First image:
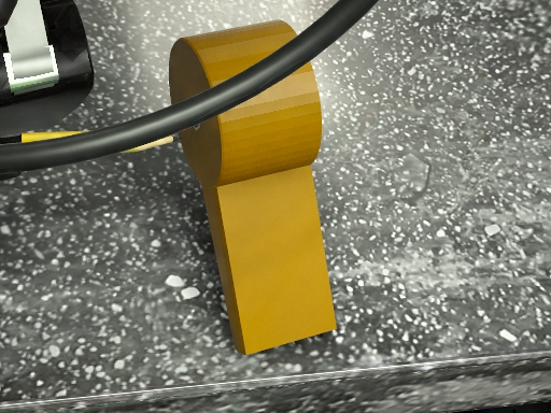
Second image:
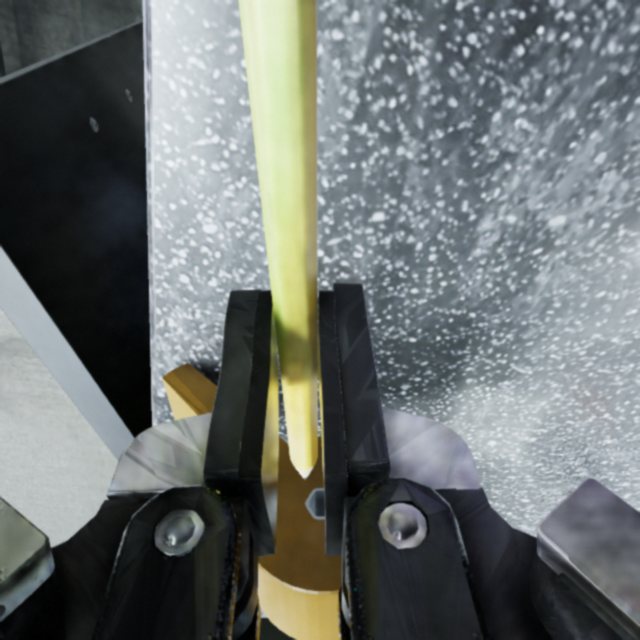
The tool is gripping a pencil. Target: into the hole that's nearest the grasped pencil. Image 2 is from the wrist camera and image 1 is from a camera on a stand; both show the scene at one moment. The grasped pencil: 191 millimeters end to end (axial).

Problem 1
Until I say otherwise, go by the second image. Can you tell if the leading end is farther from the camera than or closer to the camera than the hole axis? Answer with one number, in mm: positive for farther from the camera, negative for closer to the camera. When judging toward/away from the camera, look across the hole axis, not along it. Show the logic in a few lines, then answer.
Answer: The second image: leading end at (305, 479), hole at (323, 503)
The first image: leading end at (181, 138), hole at (194, 114)
Let g be the gap along the axis, d the offset away from the second image's camera, and s the offset to the right in the second image
s ≈ -5.2 mm
In the second image it looks 6.7 mm out along the axis: 0.52 g + 0.85 d + 0.03 s = 6.7
In the first image it looks 5.6 mm out along the axis: 0.96 g + 0.21 d + 0.19 s = 5.6
Solving: g = 5.9 mm, d = 4.5 mm
So: 4.5

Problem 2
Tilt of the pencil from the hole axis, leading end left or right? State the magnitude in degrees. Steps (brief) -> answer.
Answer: Leading end at (305, 479)
50 mm back along its center line: (300, 391)
If it were straight, that would be at (297, 350)
The difference has a component of 1.7 px right
At about 4.52 px/mm, that's 1.7 / 4.52 = 0.4 mm
Its tail end leans asin(0.4 / 50) = 0° that way
So: 0 degrees

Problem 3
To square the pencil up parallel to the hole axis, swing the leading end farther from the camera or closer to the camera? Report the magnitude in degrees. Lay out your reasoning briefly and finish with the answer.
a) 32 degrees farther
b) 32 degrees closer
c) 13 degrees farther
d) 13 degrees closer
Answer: If it were straight, the pencil would be seen about 34° from end-on
It's seen about 21° from end-on
Its tail end leans 34 - 21 = 13° closer to the camera, so its leading end points farther from the camera
So: d
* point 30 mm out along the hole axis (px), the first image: (105, 133)
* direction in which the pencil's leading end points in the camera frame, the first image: [0.87, -0.07, 0.49]
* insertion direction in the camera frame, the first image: [0.92, -0.23, 0.33]
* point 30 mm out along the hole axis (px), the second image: (322, 437)
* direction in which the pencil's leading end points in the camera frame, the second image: [0.00, 0.63, 0.78]
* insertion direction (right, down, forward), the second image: [0.02, 0.79, 0.61]
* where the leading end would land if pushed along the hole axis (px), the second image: (305, 490)
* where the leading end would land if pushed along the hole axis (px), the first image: (198, 134)

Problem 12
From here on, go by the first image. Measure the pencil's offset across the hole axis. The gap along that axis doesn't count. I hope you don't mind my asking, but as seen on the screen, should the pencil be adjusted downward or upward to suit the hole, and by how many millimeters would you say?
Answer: Upward, 6.8 mm
